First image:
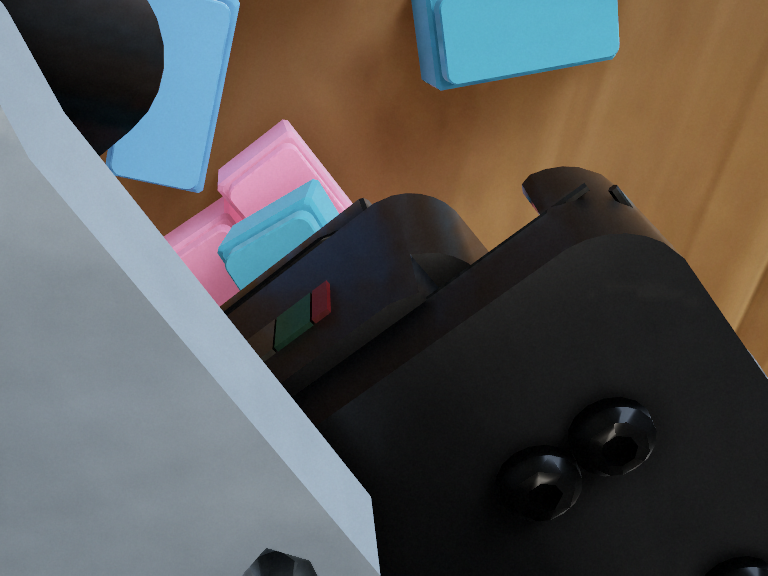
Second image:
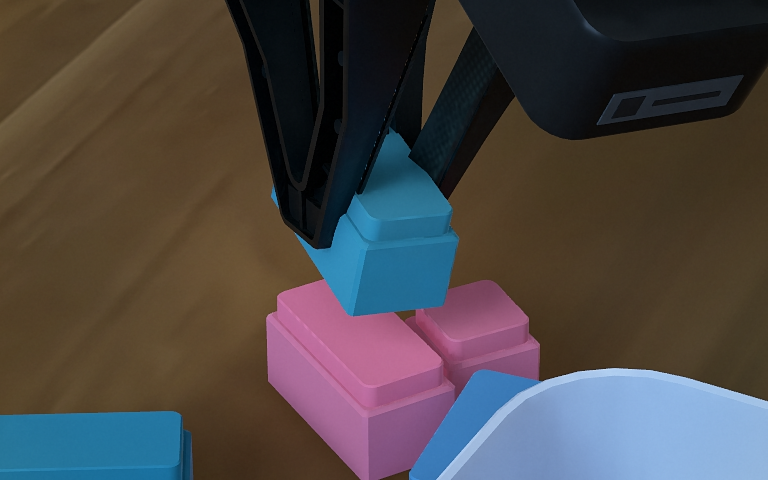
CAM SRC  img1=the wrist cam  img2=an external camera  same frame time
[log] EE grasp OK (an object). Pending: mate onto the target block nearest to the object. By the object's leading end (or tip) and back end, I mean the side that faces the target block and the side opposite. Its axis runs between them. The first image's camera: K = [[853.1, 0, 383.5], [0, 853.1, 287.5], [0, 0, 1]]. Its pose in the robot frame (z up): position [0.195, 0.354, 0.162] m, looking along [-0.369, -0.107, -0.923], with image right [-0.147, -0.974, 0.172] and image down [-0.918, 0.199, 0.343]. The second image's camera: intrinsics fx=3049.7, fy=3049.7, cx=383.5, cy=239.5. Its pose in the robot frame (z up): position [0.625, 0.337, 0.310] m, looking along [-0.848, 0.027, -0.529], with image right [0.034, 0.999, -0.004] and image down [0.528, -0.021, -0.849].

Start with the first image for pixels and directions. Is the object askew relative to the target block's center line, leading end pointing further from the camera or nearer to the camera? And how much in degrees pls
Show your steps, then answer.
Leading end at [326, 286]
10 mm back along its center line: [322, 303]
If it were straight, that would be at [332, 304]
The difference has a component of 3.2 px nearer to the camera
At about 4.88 px/mm, that's 3.2 / 4.88 = 0.7 mm
Its back end leans asin(0.7 / 10) = 4° that way, so its leading end points further from the camera
Answer: Further, 4 degrees
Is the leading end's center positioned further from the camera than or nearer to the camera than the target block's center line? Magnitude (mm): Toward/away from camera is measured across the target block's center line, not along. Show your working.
The first image: leading end at [326, 286], target block at [313, 236]
The second image: leading end at [356, 250], target block at [359, 327]
Let g be the gap along the axis, d the offset away from the first image's camera, and s the offset to the right in the first image
s ≈ -0.5 mm
In the first image it looks 10.2 mm out along the axis: 0.3 g + 0.95 d = 10.2
In the second image it looks 14.7 mm out along the axis: 0.83 g + 0.55 d - 0.08 s = 14.7
Solving: g = 13.3 mm, d = 6.5 mm
Answer: Further, 6.5 mm
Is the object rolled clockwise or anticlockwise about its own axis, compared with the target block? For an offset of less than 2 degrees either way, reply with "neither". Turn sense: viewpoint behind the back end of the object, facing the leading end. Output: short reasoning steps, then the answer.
Across its leading end, its midline runs from [284, 309] to [369, 262]
Matched to the target block, that would run from [287, 313] to [366, 258]
So it's rolled about 6° clockwise
Answer: Clockwise
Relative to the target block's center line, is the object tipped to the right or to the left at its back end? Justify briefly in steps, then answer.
Leading end at [326, 286]
10 mm back along its center line: [322, 303]
If it were straight, that would be at [332, 304]
The difference has a component of 8.8 px to the left
At about 5.28 px/mm, that's 8.8 / 5.28 = 1.7 mm
Its back end leans asin(1.7 / 10) = 10° that way, so its leading end points to the right
Answer: Left
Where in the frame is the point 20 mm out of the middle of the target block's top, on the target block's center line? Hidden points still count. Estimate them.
[323, 266]
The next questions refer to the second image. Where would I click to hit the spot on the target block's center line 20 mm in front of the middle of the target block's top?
[358, 238]
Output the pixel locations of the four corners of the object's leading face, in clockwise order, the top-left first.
[269, 195], [363, 186], [446, 307], [348, 318]
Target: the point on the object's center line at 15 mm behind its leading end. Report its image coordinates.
[369, 185]
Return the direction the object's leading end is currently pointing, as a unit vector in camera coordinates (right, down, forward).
[-0.17, 0.81, 0.55]
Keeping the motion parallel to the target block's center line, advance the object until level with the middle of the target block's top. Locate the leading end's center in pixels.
[356, 308]
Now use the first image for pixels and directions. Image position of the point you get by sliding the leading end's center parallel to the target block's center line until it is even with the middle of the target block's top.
[319, 265]
